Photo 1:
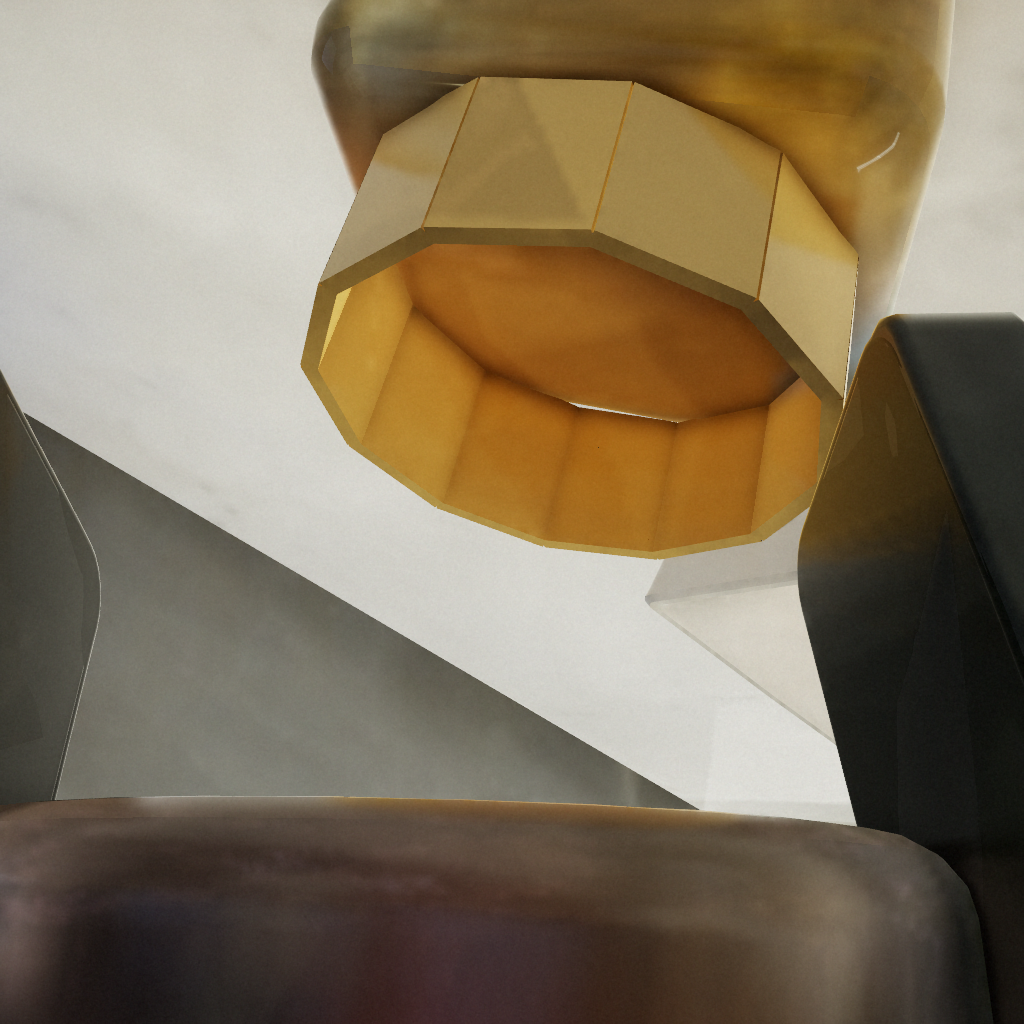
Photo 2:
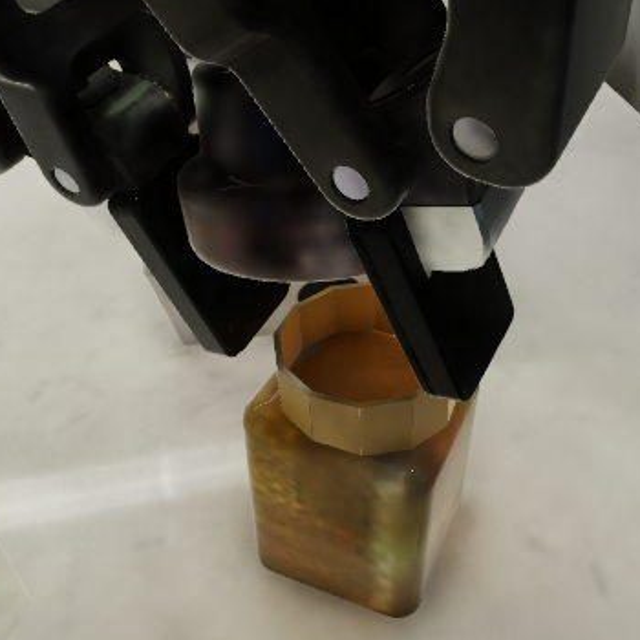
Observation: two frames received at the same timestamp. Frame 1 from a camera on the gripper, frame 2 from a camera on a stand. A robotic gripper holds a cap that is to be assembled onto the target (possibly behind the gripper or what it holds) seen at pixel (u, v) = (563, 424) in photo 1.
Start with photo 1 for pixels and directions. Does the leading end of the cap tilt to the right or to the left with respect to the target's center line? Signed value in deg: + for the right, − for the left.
-13

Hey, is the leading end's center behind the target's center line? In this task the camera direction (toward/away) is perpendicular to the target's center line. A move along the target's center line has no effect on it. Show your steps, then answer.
Photo 1: leading end at (443, 834), target at (563, 424)
Photo 2: leading end at (329, 235), target at (368, 338)
Let g be the gap along the axis, d the offset away from photo 1's camera, and s the offset to the right in photo 1
s ≈ -0.6 mm
In photo 1 it looks 20.4 mm out along the axis: 0.84 g + 0.55 d = 20.4
In photo 2 it looks -6.3 mm across the axis (right is positive): 0.63 d - 0.78 s = -6.3
Solving: g = 31.3 mm, d = -10.7 mm
Answer: no

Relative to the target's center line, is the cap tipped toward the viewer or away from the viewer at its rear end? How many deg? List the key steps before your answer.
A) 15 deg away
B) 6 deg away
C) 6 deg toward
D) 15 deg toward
If it were straight, the cap would be seen about 80° from end-on
It's seen about 86° from end-on
Its rear end leans 86 - 80 = 6° away from the viewer, so its leading end points toward the viewer
Answer: B

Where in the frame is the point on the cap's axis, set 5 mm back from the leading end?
(438, 947)

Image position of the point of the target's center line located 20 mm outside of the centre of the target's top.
(494, 685)

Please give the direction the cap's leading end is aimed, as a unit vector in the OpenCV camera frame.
[0.02, -0.93, 0.36]

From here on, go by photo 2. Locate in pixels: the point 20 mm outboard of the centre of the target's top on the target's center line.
(366, 259)

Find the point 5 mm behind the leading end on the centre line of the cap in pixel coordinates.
(325, 207)

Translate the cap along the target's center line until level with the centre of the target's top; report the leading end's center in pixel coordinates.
(336, 368)

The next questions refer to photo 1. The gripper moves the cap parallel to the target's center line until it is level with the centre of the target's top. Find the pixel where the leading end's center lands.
(578, 329)

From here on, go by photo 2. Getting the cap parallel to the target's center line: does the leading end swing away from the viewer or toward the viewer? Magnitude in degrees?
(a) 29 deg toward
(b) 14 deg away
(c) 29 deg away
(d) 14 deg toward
b

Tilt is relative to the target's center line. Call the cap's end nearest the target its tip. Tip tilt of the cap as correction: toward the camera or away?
As correction, the tip should be tilted 14° away from the camera.
